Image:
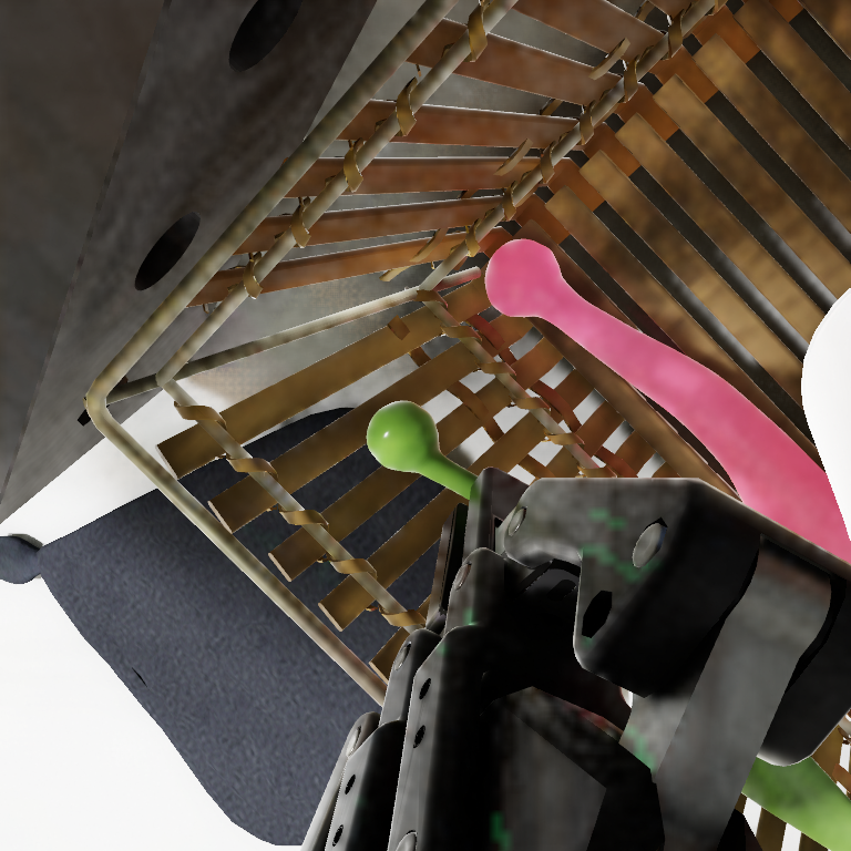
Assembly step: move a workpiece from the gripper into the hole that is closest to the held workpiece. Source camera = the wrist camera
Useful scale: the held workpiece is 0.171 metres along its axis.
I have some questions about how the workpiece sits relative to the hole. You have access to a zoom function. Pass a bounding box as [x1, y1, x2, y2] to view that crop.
[30, 170, 550, 690]
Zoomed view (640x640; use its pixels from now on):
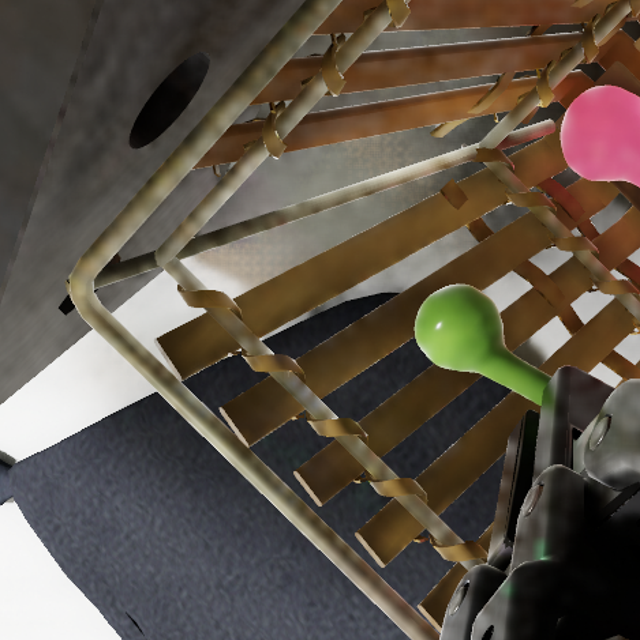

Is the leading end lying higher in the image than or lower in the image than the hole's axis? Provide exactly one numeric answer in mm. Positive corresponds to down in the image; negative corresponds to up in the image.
-3.0

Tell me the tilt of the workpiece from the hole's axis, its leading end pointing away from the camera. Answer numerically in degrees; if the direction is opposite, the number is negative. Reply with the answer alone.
-3

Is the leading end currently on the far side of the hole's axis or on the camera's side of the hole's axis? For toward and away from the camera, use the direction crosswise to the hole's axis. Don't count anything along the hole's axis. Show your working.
Leading end at (426, 298), hole at (170, 101)
Gap along the axis ≈ 54.5 mm
Pushed straight in, it lands at (187, 93)
Its miss has a component of 7.8 px away from the camera
Scale that way ≈ 1.69 px/mm
Offset = 7.8 / 1.69 = 4.6 mm
Answer: far side
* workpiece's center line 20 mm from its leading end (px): (510, 375)
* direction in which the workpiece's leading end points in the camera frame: [-0.73, -0.67, -0.09]
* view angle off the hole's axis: 74°
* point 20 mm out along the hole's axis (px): (260, 179)
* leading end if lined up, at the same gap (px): (415, 311)
